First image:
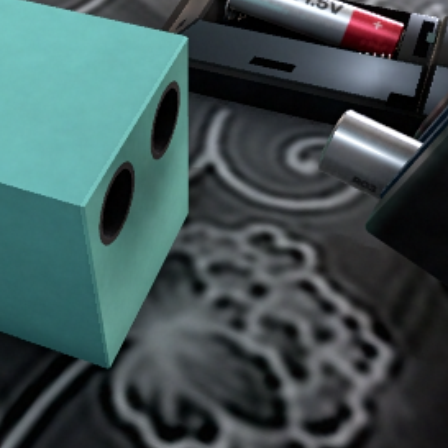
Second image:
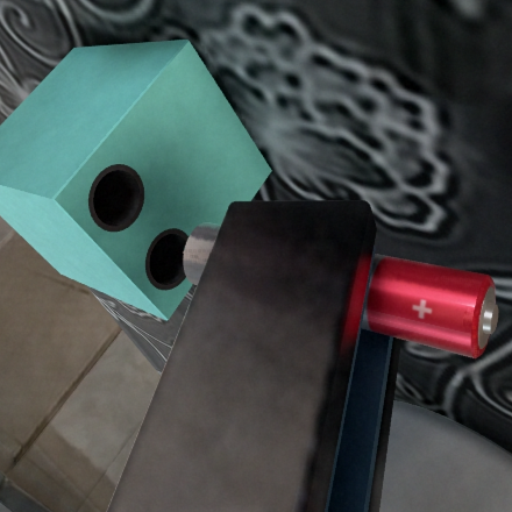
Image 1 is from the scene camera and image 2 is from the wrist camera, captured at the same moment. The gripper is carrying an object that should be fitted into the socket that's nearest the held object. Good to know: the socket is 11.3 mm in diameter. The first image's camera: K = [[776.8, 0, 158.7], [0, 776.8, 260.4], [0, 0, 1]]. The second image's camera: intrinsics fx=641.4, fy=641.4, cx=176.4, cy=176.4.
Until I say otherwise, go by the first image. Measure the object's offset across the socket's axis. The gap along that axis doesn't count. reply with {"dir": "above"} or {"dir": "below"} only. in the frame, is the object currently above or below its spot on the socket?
{"dir": "above"}
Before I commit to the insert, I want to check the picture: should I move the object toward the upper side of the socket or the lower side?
Move it toward the lower side in the picture.
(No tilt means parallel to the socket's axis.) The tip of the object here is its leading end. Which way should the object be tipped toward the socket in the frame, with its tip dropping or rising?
dropping
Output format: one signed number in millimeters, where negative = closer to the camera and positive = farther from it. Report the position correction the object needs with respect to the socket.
4.8
